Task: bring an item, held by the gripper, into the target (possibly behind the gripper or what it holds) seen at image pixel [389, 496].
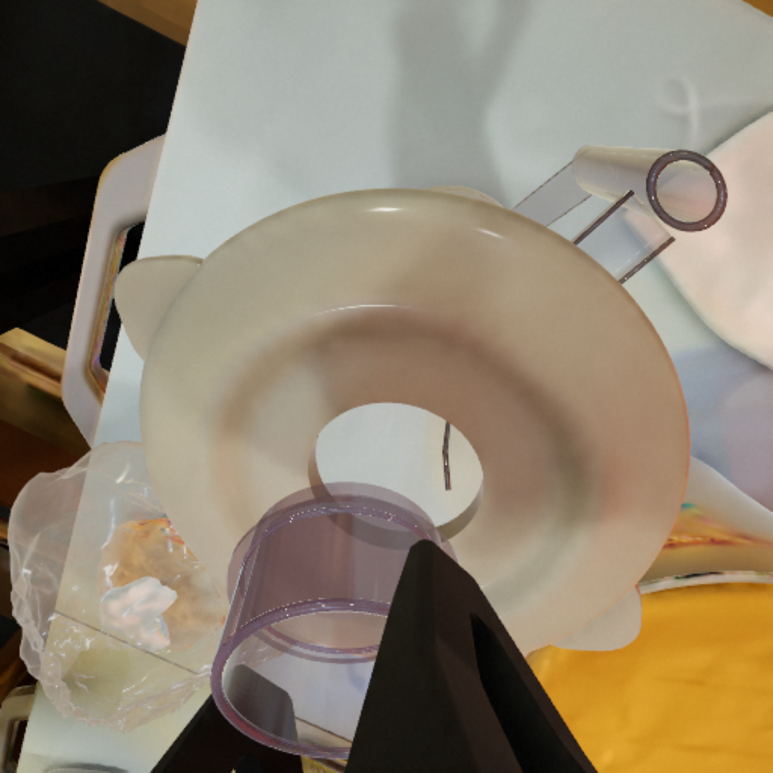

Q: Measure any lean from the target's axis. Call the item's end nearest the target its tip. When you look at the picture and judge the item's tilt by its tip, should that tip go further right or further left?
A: The tip should go further right.
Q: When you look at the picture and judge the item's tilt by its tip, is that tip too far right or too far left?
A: The tip is too far left.
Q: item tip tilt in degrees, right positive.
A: -11.2
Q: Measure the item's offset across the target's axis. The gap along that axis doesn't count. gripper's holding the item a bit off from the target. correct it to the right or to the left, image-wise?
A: to the right
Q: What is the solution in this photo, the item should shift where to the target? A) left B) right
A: B
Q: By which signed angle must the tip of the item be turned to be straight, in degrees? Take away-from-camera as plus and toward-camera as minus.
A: +1.6°
